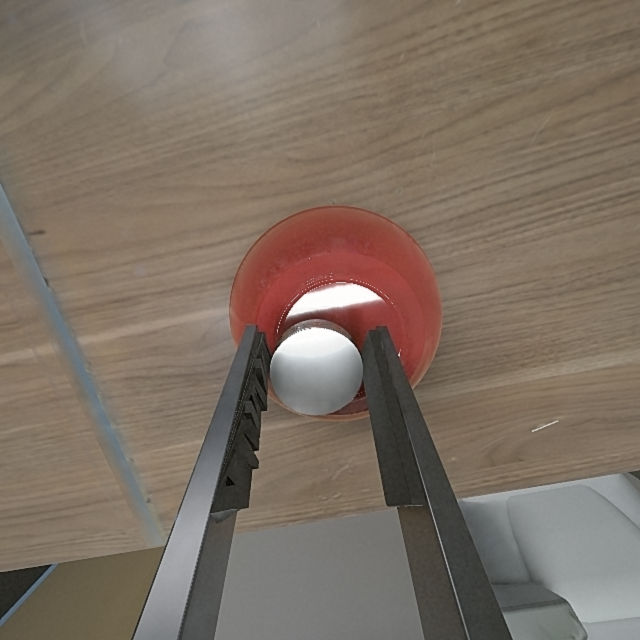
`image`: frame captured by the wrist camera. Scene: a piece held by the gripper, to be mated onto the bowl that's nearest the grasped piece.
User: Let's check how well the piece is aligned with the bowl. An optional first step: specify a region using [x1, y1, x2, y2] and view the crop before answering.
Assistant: [190, 240, 450, 500]
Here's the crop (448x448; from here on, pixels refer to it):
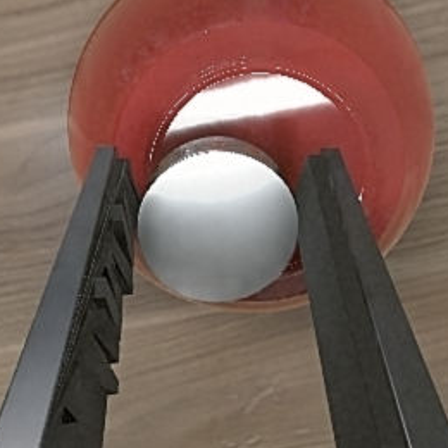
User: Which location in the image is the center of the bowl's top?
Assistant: [258, 175]
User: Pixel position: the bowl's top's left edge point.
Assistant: [155, 183]
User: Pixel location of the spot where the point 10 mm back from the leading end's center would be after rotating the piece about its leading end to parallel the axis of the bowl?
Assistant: [215, 225]
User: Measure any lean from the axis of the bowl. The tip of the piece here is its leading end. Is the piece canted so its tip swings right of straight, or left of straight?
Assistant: Left
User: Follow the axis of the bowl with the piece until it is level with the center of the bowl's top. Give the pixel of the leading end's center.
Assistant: [218, 192]
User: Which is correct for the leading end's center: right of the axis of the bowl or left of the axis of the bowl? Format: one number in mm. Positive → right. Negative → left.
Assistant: -11.9
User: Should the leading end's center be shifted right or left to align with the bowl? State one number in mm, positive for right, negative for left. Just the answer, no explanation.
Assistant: 11.9
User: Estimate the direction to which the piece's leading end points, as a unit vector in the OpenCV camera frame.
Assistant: [-0.05, -0.20, 0.98]
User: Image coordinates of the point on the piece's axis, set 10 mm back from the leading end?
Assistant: [218, 224]
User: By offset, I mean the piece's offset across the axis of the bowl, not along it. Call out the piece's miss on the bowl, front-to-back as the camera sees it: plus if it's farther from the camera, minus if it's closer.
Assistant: +4.3 mm
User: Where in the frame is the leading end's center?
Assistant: [217, 208]
